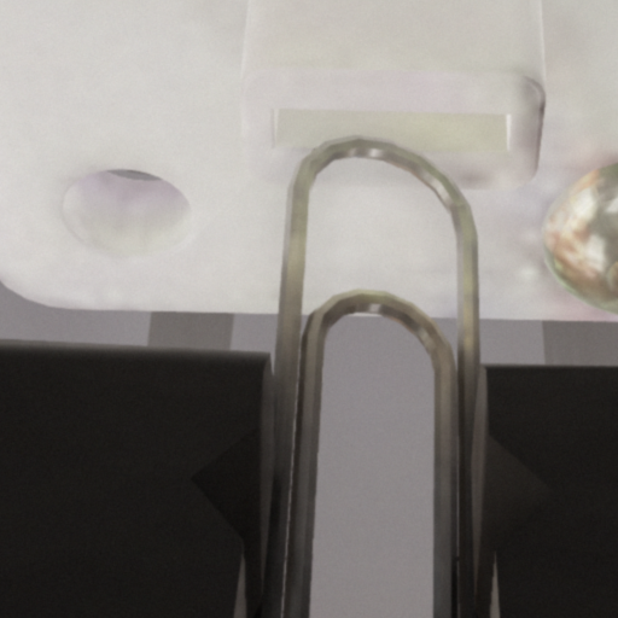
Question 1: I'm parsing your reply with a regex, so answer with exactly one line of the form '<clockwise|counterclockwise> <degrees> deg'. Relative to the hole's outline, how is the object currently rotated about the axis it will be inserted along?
clockwise 20.8 deg

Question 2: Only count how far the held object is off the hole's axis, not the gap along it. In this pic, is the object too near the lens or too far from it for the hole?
Too near
